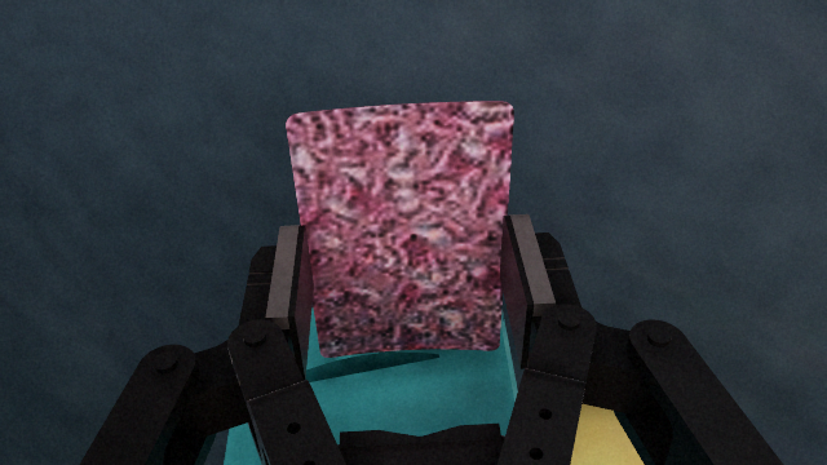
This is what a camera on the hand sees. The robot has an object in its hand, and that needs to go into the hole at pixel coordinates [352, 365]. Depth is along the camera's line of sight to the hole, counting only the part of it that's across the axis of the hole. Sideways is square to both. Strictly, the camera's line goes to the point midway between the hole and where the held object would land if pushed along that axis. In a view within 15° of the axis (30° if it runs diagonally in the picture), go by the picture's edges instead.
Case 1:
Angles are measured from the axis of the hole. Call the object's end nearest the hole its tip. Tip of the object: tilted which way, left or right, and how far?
13° to the left
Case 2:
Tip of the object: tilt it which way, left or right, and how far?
13° to the right
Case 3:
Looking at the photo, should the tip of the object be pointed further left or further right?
It should be pointed further right.
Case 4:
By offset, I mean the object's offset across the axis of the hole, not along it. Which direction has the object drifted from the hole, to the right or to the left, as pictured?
It has drifted to the right.
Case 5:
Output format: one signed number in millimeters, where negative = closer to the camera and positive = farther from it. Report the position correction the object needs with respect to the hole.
17.3
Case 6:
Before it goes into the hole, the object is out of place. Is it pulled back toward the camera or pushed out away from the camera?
Pulled back
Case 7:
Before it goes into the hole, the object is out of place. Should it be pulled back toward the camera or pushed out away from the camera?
Pushed out
